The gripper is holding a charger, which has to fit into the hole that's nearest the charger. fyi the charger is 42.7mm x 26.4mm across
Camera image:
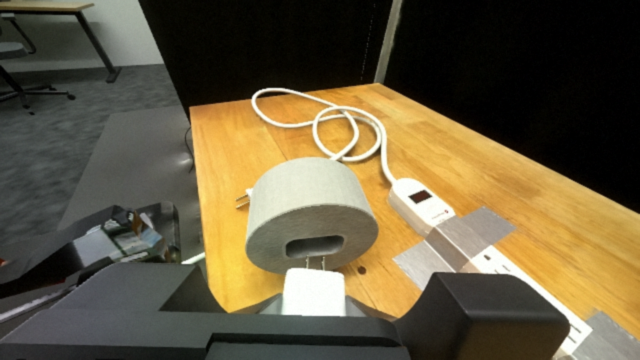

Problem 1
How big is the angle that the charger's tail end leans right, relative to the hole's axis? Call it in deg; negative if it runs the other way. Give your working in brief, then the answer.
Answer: Leading end at [315, 256]
30 mm back along its center line: [313, 297]
If it were straight, that would be at [321, 296]
The difference has a component of 8.0 px left
At about 1.43 px/mm, that's 8.0 / 1.43 = 5.6 mm
Its tail end leans asin(5.6 / 30) = 11° that way, so its leading end points right
Final answer: -11

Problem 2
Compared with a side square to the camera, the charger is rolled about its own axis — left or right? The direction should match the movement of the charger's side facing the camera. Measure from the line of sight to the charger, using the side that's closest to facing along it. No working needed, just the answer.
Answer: Right

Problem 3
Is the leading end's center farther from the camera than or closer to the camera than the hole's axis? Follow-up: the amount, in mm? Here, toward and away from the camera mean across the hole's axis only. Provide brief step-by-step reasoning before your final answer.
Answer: Leading end at [315, 256], hole at [315, 247]
Gap along the axis ≈ 1.3 mm
Pushed straight in, it lands at [315, 254]
Its miss has a component of 7.3 px farther from the camera
Scale that way ≈ 0.6 px/mm
Offset = 7.3 / 0.6 = 12.2 mm
Final answer: Farther, 12.2 mm

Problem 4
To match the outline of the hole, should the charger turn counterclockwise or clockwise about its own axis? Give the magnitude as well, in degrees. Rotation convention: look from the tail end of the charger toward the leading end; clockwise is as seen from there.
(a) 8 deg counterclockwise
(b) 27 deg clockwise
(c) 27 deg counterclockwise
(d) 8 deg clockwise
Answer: a

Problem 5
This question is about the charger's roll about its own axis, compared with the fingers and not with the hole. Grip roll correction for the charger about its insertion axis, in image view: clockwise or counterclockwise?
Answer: counterclockwise
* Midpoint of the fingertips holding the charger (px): [311, 299]
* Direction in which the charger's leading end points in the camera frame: [0.02, -0.70, 0.72]
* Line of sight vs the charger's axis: 65 deg
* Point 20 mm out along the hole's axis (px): [319, 273]
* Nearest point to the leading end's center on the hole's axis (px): [315, 248]
